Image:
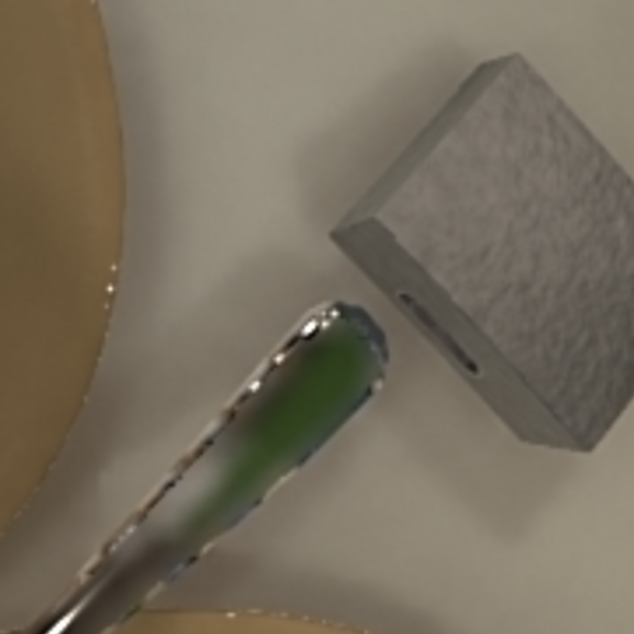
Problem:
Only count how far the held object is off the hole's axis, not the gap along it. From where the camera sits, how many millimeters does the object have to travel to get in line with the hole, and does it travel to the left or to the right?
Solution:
11.1 mm, to the right
